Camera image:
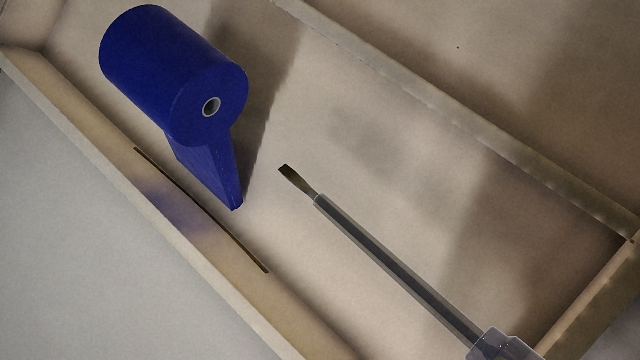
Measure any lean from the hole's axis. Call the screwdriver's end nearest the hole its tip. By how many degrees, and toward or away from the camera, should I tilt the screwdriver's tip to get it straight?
1.8 degrees, toward the camera.
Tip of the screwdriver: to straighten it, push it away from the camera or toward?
Toward
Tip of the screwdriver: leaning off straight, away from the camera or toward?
Away
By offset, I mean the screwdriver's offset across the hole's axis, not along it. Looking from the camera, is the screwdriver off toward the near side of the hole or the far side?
Far side
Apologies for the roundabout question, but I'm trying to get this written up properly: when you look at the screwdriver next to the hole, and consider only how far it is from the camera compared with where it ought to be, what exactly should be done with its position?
Move it closer to the camera
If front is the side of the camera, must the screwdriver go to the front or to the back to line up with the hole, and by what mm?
To the front, 7 mm.
